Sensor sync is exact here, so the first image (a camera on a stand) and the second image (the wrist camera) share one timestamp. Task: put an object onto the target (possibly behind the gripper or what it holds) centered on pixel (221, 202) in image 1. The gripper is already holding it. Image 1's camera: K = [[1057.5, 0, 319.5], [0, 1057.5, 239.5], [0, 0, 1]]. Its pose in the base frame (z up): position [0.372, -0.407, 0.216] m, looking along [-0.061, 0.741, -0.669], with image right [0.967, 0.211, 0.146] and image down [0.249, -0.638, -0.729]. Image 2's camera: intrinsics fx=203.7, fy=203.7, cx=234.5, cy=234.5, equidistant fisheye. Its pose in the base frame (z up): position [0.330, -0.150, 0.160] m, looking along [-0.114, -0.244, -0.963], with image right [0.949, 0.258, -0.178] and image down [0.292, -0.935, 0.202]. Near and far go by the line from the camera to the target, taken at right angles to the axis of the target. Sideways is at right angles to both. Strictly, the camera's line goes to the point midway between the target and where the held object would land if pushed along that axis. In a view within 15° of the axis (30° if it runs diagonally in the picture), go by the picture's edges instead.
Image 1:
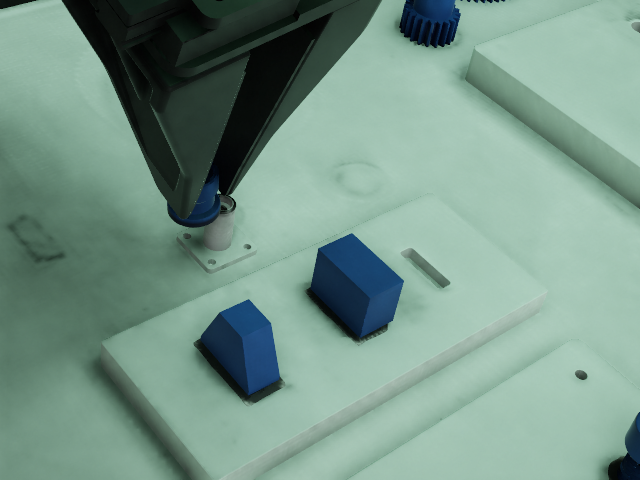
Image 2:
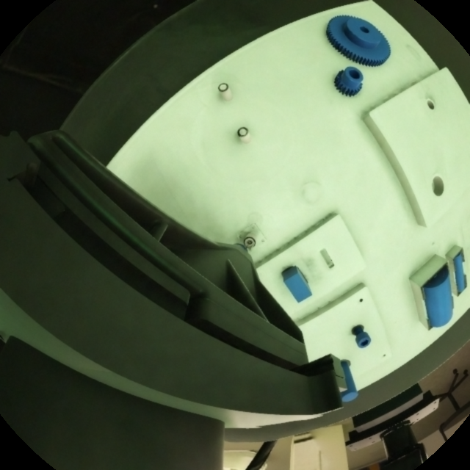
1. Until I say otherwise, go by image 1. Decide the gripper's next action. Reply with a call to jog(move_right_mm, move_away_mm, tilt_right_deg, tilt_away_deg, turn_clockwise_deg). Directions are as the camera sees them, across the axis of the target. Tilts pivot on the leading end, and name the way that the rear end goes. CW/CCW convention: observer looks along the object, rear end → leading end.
jog(7.3, 7.1, 4, 5, 0)
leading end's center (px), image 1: (193, 209)
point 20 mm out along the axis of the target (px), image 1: (227, 146)
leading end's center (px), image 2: (238, 252)
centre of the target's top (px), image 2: (249, 242)
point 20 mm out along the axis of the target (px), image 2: (245, 250)
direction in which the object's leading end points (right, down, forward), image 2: [0.24, -0.28, 0.93]
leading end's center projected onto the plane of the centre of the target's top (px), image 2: (238, 251)
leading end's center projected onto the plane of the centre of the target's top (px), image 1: (193, 217)

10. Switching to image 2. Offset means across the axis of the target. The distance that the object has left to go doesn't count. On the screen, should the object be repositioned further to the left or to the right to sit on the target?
It should be repositioned further to the right.

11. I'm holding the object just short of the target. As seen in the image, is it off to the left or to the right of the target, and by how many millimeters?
To the left, 3.8 mm
